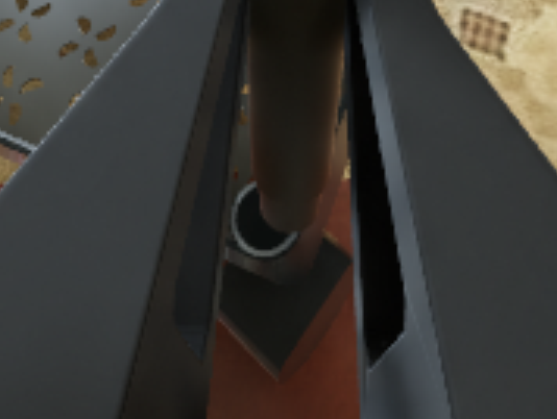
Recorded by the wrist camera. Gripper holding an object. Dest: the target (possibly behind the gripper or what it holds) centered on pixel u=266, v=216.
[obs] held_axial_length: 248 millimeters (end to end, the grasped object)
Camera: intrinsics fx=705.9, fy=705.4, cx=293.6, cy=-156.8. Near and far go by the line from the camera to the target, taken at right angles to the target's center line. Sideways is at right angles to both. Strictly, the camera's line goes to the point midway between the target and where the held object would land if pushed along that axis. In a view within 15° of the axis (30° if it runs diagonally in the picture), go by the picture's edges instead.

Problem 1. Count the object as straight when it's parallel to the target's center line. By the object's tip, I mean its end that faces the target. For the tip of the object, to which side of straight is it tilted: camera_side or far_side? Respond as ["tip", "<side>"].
["tip", "camera_side"]
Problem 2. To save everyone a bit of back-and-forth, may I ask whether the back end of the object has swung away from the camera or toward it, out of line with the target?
Away
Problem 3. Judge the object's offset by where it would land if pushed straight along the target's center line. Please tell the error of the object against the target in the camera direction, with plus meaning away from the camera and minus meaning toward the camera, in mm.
-4.7 mm
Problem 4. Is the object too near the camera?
Yes
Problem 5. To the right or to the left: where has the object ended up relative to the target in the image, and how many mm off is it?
To the right, 6.1 mm
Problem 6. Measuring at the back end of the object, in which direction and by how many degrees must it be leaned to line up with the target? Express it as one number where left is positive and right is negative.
+12.0°
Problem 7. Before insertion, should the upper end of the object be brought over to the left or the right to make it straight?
left
